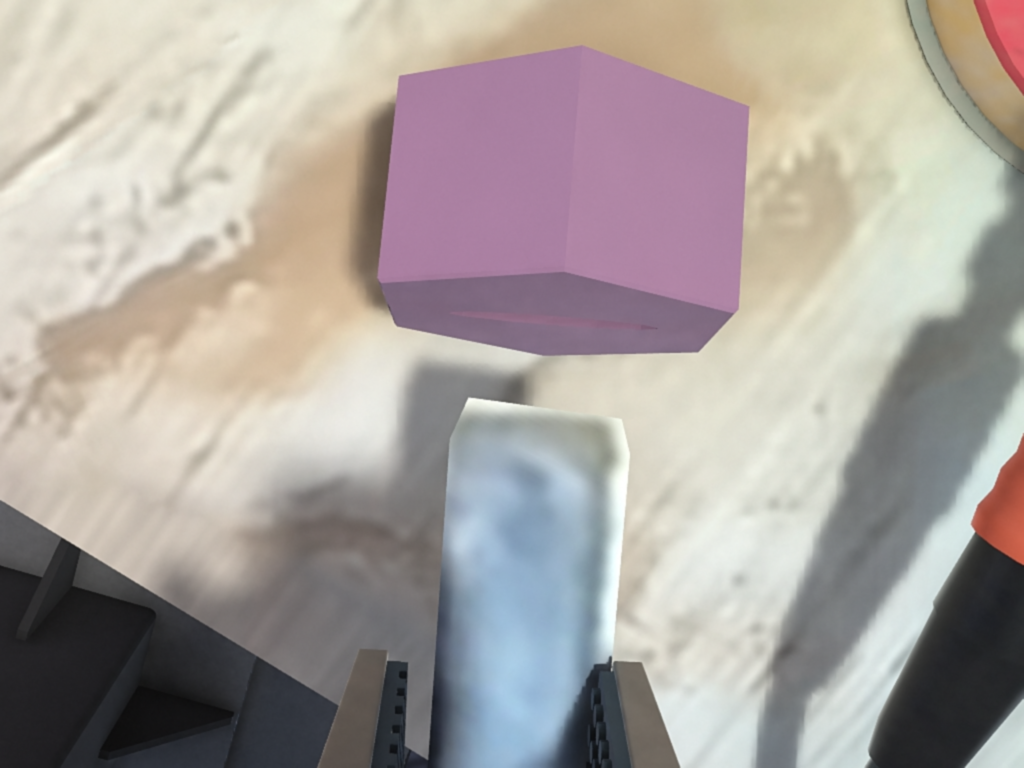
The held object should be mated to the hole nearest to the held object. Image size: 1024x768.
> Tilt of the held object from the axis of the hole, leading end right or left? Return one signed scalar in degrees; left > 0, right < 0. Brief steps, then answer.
Leading end at (544, 405)
30 mm back along its center line: (523, 606)
If it were straight, that would be at (528, 608)
The difference has a component of 5.2 px left
At about 6.8 px/mm, that's 5.2 / 6.8 = 0.8 mm
Its tail end leans asin(0.8 / 30) = 2° that way, so its leading end points right
=> -2

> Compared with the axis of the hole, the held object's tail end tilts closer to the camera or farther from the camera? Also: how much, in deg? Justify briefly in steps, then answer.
If it were straight, the held object would be seen about 81° from end-on
It's seen about 86° from end-on
Its tail end leans 86 - 81 = 5° farther from the camera, so its leading end points closer to the camera
=> Farther, 5°

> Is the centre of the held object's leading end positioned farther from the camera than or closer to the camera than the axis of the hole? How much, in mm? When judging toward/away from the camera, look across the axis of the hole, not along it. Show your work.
Leading end at (544, 405), hole at (552, 320)
Gap along the axis ≈ 13.7 mm
Pushed straight in, it lands at (551, 316)
Its miss has a component of 3.8 px closer to the camera
Scale that way ≈ 1.45 px/mm
Offset = 3.8 / 1.45 = 2.6 mm
=> Closer, 2.6 mm
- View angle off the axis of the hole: 77°
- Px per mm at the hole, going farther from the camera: 1.4
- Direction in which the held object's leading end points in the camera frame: [0.11, -0.99, 0.08]
